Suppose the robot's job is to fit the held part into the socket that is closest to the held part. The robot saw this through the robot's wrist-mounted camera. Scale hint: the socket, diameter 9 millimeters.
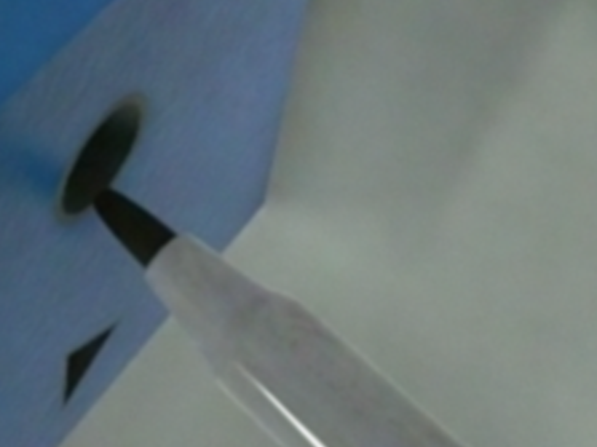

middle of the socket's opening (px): (102,158)
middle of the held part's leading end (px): (97,193)
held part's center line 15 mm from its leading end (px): (248,332)
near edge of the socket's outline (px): (83,147)
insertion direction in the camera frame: [-0.87, -0.48, 0.11]
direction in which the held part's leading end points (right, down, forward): [-0.75, -0.64, 0.14]

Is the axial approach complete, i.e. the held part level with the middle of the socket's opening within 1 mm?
yes
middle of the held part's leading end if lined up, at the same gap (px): (104,160)

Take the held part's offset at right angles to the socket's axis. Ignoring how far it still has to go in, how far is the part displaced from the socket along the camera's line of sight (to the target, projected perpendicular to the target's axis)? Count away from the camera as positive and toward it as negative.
+2.7 mm

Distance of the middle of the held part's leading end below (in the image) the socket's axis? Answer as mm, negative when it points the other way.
2.2

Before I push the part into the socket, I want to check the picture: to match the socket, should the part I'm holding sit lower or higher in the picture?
higher

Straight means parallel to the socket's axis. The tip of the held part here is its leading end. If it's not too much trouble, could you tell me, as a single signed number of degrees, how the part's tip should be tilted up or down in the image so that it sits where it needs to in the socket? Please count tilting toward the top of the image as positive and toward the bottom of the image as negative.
-12°

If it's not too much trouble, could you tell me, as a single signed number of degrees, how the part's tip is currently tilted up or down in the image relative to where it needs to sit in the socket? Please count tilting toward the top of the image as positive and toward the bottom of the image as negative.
+12°
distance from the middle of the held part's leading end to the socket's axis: 3.5 mm
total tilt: 12°
